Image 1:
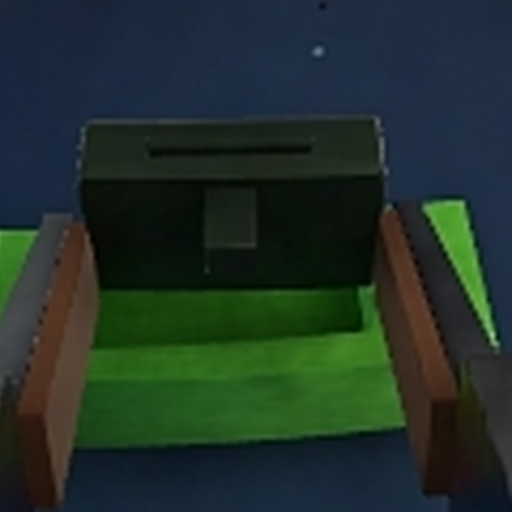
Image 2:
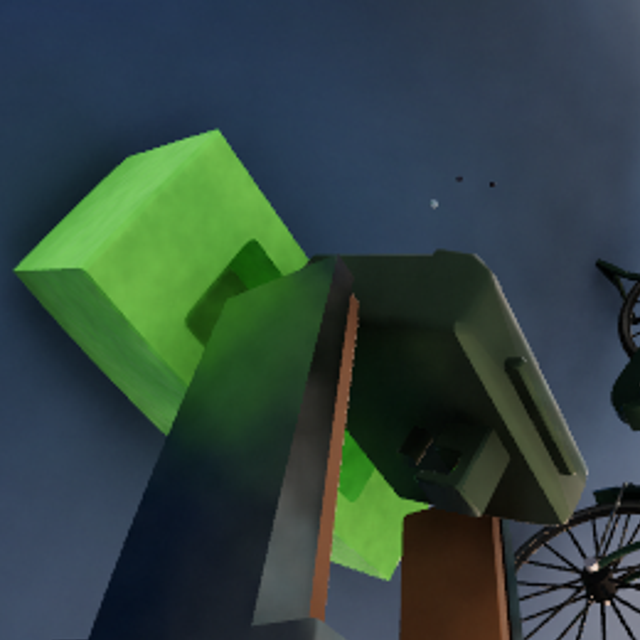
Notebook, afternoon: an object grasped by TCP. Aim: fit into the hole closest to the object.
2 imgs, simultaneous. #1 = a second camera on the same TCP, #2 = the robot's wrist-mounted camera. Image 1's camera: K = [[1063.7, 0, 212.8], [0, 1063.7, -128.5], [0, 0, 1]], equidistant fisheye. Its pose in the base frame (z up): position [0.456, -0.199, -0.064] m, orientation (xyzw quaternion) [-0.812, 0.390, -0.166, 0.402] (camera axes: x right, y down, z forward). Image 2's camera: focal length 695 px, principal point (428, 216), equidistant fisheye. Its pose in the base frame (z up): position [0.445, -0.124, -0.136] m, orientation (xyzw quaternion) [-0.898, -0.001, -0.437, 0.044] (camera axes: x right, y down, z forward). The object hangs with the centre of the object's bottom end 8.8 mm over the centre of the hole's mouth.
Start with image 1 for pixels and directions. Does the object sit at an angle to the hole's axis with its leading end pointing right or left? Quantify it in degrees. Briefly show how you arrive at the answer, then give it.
Leading end at (235, 256)
30 mm back along its center line: (230, 142)
If it were straight, that would be at (229, 143)
The difference has a component of 0.9 px right
At about 7.45 px/mm, that's 0.9 / 7.45 = 0.1 mm
Its rear end leans asin(0.1 / 30) = 0° that way
=> 0°
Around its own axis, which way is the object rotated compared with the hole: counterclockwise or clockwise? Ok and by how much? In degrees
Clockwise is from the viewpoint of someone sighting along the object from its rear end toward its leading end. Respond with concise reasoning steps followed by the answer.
Across its leading end, its midline runs from (100, 256) to (371, 252)
Matched to the hole, that would run from (100, 263) to (370, 245)
So it's rolled about 3° clockwise
=> Clockwise, 3°
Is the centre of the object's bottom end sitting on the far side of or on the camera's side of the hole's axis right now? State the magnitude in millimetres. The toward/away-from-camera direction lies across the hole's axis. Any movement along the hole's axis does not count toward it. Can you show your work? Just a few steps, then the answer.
Image 1: leading end at (235, 256), hole at (223, 295)
Image 2: leading end at (358, 386), hole at (305, 382)
Let g be the gap along the axis, d the offset away from image 1's camera, and s the offset to the right in image 1
s ≈ 2.3 mm
In image 1 it looks 6.0 mm out along the axis: 0.48 g + 0.88 d - 0.01 s = 6.0
In image 2 it looks -0.4 mm across the axis (down is positive): -0.83 d + 0.56 s = -0.4
Solving: g = 8.8 mm, d = 2.0 mm
=> Far side, 2.0 mm
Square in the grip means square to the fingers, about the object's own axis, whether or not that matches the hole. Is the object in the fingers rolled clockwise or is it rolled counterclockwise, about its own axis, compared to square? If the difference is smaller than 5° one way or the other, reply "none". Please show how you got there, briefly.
Across its leading end, its midline runs from (100, 256) to (371, 252)
Square in the fingers, that would run from (100, 259) to (371, 249)
So it's rolled about 2° clockwise
=> none
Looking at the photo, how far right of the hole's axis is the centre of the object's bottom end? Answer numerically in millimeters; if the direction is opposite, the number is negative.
2.3
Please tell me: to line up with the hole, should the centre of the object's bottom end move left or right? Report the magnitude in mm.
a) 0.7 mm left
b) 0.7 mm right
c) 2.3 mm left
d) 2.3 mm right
c
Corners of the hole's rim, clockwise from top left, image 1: (81, 256), (360, 238), (374, 330), (78, 349)
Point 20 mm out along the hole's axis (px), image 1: (218, 230)
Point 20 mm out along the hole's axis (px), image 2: (401, 394)
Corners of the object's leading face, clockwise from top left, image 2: (314, 250), (435, 438), (399, 500), (258, 314)
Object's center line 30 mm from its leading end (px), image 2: (531, 403)
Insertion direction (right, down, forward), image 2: [-0.79, 0.08, 0.61]
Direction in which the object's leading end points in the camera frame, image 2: [-0.79, 0.08, 0.61]
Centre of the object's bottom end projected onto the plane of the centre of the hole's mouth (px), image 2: (319, 381)
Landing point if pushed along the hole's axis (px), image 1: (237, 283)
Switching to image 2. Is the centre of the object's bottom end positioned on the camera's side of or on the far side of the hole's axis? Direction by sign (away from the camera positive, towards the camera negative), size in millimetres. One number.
3.0
